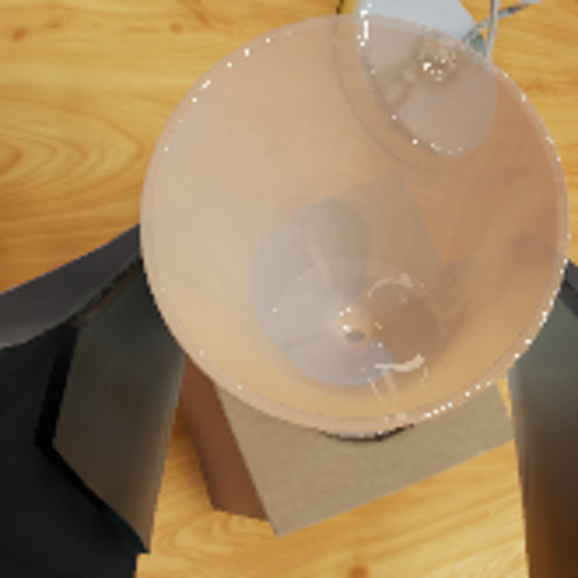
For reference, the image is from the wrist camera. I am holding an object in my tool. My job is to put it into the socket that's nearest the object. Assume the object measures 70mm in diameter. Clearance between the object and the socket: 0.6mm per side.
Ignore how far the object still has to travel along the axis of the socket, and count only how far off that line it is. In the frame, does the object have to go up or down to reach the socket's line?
It has to go down in the frame.
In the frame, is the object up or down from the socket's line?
It's up from the line in the frame.
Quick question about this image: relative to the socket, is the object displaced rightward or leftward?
It's displaced leftward.
